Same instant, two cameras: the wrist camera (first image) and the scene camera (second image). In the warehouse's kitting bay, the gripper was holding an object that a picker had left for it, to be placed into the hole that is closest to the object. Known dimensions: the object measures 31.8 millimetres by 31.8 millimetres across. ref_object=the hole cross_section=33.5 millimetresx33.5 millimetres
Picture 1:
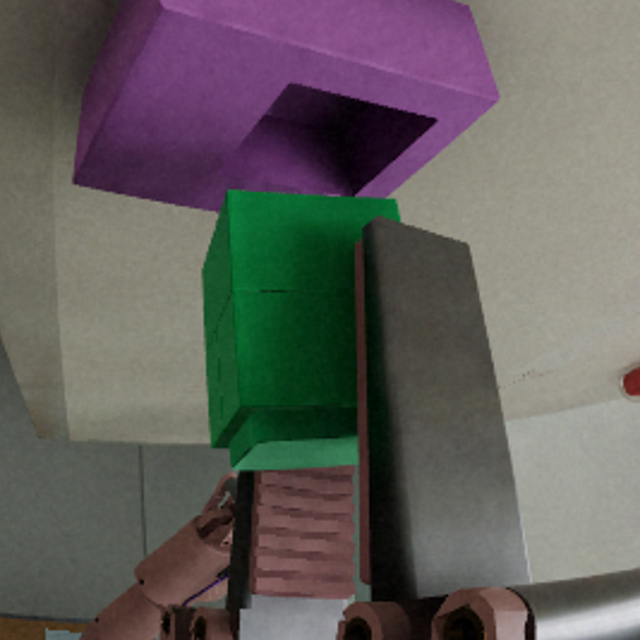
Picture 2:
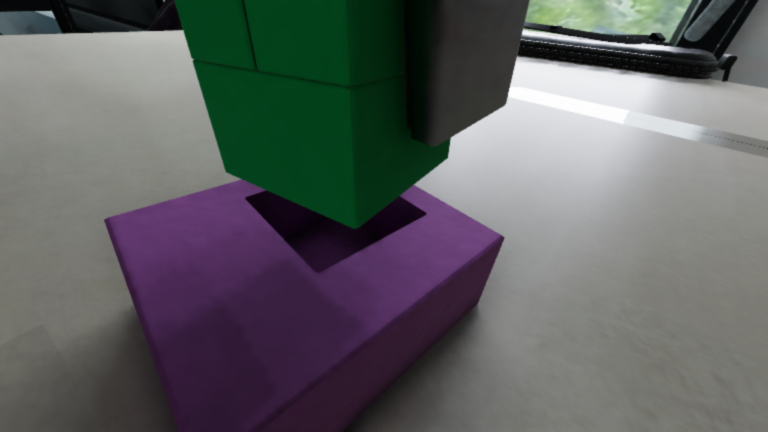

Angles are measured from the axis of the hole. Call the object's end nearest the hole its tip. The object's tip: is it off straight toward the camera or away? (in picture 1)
Away, by 4°.

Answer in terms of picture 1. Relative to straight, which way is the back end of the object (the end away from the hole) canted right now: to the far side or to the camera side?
Camera side

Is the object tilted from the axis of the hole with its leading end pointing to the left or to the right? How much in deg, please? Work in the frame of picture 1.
1 degree left

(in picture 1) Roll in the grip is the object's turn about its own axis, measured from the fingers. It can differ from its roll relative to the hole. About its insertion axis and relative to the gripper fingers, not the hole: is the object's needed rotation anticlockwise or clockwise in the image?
clockwise

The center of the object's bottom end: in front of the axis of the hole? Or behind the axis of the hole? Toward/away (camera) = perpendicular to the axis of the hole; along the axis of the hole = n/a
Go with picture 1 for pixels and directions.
Behind

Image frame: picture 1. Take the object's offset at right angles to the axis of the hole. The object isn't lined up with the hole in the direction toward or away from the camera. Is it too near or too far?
Too far

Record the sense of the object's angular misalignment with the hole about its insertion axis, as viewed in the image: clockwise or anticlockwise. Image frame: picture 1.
anticlockwise

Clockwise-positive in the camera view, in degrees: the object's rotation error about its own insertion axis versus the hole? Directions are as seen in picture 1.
-13°
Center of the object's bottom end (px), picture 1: [293, 237]
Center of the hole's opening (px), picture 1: [325, 147]
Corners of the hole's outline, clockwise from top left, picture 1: [289, 82], [439, 119], [352, 197], [216, 172]
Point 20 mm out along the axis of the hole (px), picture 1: [337, 237]
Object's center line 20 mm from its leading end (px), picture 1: [304, 331]
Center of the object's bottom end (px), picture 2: [343, 164]
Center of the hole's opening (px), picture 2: [336, 205]
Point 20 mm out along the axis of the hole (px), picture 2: [335, 130]
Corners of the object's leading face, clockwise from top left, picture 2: [224, 172], [336, 128], [449, 157], [356, 230]
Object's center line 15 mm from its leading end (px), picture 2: [338, 84]
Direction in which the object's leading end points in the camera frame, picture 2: [-0.02, 0.83, 0.56]
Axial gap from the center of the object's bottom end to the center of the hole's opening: 16.8 mm
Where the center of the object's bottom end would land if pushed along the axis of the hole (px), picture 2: [343, 229]
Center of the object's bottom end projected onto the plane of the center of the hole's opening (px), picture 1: [286, 165]

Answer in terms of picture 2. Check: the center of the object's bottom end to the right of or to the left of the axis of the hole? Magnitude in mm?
1.6 mm right

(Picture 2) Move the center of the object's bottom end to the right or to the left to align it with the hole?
Left
